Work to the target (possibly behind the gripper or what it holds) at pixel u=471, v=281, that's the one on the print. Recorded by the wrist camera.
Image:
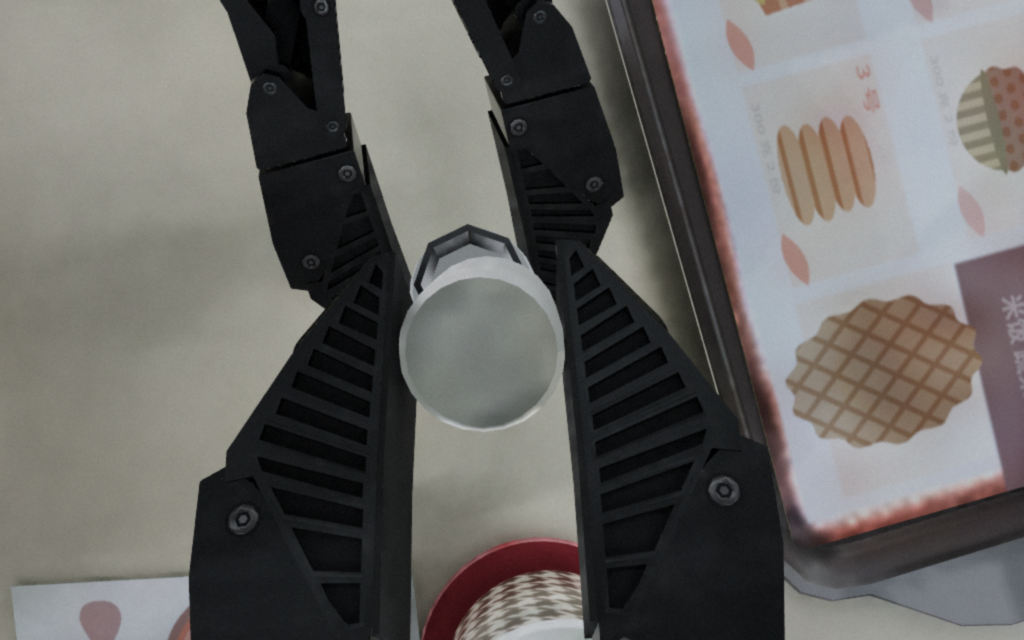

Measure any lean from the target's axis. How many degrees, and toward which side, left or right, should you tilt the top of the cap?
3 degrees, right

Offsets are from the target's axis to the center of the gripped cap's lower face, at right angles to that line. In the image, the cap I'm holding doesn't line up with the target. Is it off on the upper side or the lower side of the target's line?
lower

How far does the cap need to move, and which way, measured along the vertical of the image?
10.1 mm toward the top

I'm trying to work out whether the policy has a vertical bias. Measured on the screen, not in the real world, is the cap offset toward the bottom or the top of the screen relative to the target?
Bottom

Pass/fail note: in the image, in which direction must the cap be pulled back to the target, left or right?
Left

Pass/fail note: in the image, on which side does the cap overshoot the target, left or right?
Right

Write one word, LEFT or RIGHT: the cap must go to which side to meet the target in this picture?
LEFT

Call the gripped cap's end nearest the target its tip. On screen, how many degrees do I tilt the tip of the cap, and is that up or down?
11°, down

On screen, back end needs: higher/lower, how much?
Higher, 11°

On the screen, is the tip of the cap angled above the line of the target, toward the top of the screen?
Yes
